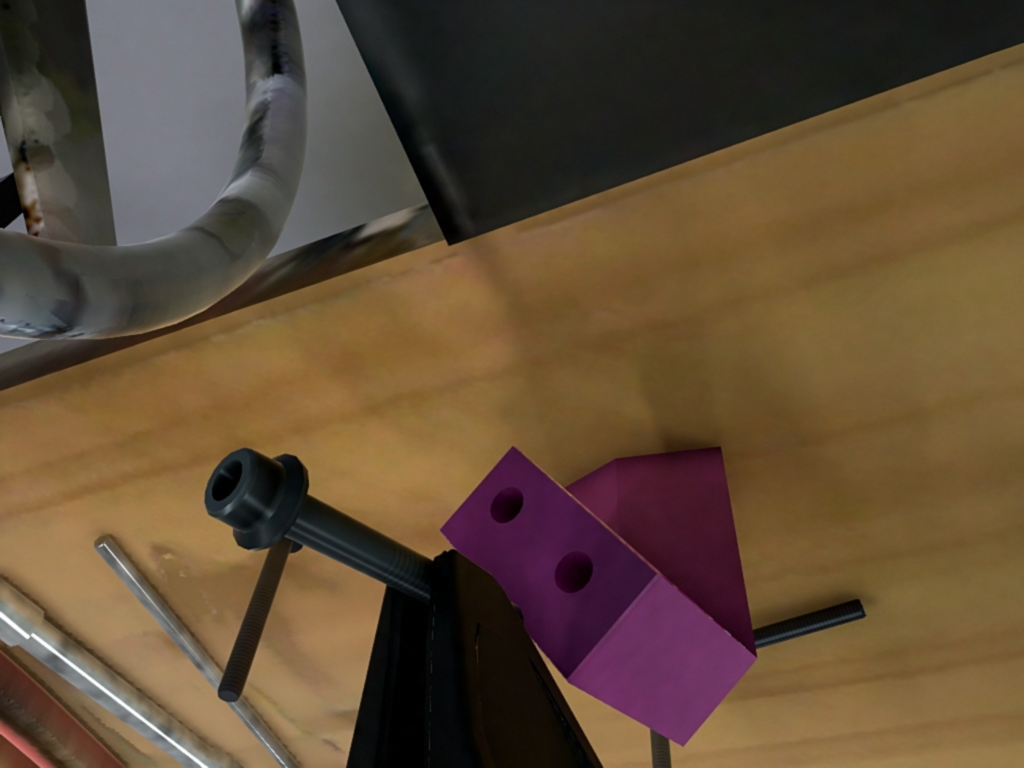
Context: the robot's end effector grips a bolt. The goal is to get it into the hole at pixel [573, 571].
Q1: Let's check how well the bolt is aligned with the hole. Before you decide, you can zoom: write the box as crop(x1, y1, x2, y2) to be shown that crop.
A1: crop(290, 420, 620, 750)
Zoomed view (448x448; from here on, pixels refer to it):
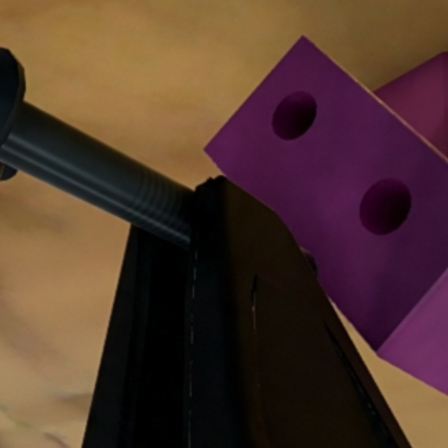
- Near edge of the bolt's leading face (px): (317, 287)
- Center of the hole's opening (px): (384, 206)
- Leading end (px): (301, 276)
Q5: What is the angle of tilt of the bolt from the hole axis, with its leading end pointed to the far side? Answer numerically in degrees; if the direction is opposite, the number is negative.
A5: -2
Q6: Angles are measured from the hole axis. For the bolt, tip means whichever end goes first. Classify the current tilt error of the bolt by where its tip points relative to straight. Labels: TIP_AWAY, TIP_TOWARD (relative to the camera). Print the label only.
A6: TIP_TOWARD
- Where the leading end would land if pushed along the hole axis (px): (347, 303)
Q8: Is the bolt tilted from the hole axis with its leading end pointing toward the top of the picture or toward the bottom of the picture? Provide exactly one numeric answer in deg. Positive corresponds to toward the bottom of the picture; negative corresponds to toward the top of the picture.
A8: -3
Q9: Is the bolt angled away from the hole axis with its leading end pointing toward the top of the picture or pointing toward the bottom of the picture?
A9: Up
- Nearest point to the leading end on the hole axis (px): (341, 174)
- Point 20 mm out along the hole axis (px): (299, 142)
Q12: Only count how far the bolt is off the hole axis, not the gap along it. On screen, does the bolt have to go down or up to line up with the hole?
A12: Up
